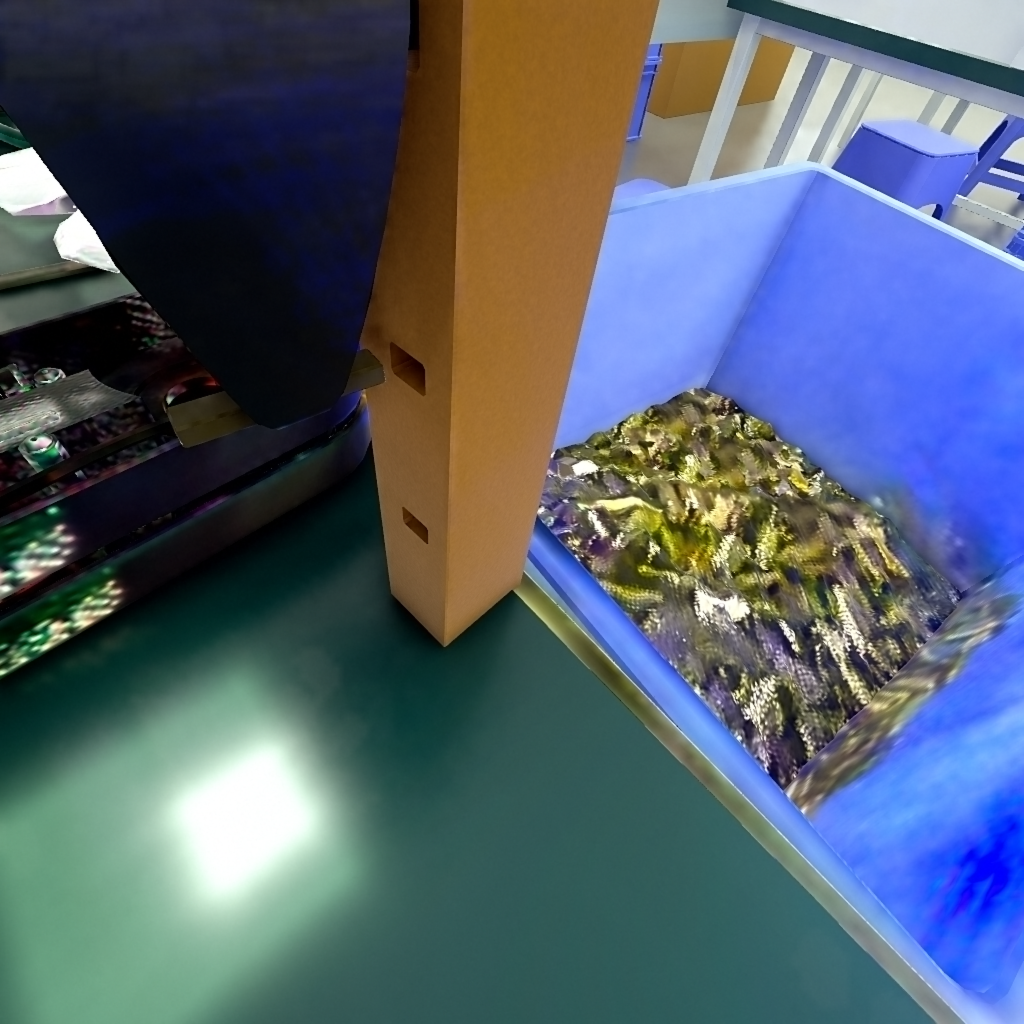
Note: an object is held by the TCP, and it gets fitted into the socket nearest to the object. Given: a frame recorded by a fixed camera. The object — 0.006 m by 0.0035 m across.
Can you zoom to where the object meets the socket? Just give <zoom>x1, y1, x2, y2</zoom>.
<zoom>110, 170, 440, 500</zoom>
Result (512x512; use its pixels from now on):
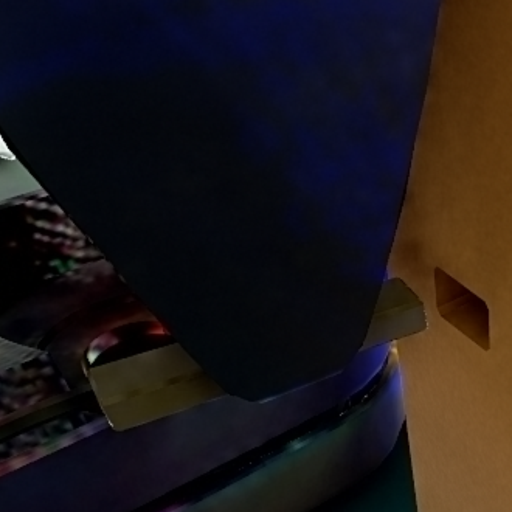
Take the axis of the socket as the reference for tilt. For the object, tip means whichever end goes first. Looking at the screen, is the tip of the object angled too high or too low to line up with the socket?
Too low
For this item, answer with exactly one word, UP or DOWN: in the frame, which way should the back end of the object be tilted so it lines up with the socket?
DOWN
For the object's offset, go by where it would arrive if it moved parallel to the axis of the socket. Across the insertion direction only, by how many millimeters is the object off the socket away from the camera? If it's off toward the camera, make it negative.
-2 mm
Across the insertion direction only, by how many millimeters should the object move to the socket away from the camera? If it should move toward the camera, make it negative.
+2 mm
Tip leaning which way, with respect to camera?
Toward the camera.
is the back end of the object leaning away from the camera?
yes
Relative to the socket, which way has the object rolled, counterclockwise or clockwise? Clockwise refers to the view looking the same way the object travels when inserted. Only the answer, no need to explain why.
counterclockwise
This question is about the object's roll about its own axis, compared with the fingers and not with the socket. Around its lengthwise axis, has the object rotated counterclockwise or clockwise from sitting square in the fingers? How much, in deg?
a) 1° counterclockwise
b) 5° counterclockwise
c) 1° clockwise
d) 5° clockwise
d
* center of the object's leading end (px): (414, 302)
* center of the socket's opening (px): (461, 309)
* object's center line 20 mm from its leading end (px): (215, 365)
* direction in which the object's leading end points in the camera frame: [0.82, -0.40, 0.41]
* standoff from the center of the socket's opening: 6 mm
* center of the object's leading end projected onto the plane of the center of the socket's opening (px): (457, 282)
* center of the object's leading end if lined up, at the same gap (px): (420, 329)
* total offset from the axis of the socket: 3 mm
